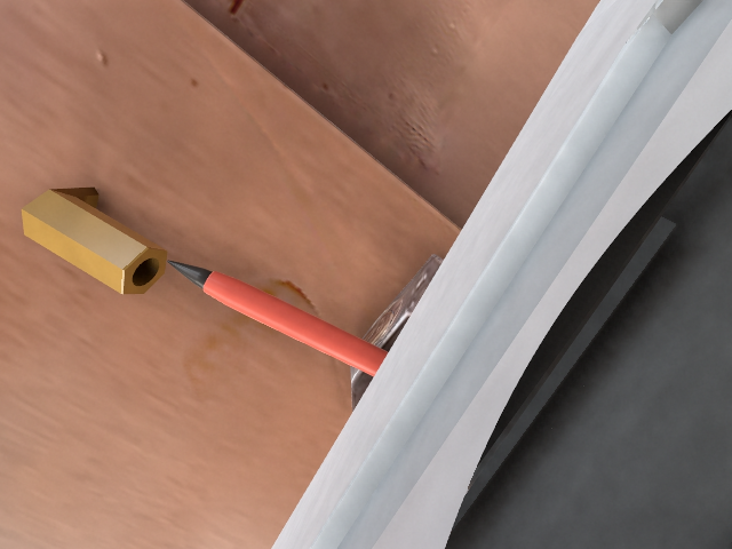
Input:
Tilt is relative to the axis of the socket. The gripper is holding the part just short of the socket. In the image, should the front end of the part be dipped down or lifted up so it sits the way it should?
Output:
up

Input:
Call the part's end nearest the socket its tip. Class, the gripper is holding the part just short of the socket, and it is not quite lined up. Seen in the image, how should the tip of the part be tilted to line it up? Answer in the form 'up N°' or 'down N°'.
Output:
up 5°

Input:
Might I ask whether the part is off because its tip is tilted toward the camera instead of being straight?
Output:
Yes

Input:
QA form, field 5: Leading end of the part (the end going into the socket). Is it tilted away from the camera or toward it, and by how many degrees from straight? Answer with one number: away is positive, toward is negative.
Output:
-11°

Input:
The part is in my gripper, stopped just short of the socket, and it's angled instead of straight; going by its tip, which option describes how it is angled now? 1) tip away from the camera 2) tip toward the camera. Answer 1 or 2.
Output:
2

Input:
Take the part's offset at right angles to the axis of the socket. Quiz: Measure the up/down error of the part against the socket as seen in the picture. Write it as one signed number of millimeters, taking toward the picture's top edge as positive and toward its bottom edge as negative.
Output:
+6.0 mm

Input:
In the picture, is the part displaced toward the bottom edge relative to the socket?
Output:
No
